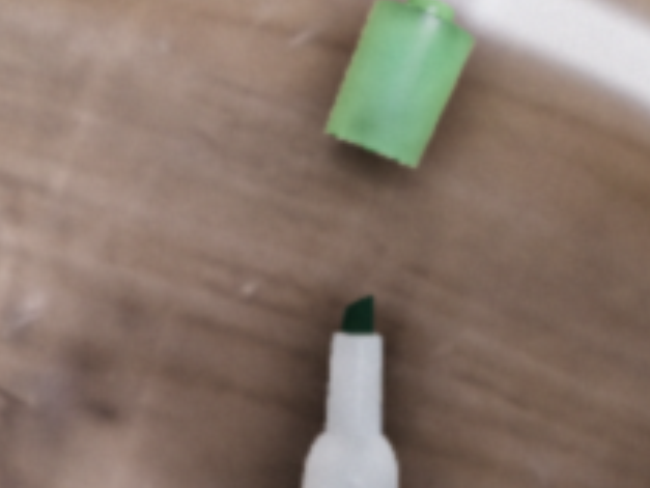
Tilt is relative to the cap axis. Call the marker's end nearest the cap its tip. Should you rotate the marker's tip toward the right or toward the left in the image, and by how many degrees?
Toward the right, 20°
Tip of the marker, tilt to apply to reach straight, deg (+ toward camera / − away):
8°
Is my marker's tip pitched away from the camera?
Yes.
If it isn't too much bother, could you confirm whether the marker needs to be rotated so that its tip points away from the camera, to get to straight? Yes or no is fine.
No
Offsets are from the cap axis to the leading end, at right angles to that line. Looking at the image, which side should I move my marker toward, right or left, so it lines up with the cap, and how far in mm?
Left, 8.1 mm
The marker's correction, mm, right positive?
-8.1 mm
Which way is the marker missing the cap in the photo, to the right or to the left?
It's missing it to the right.
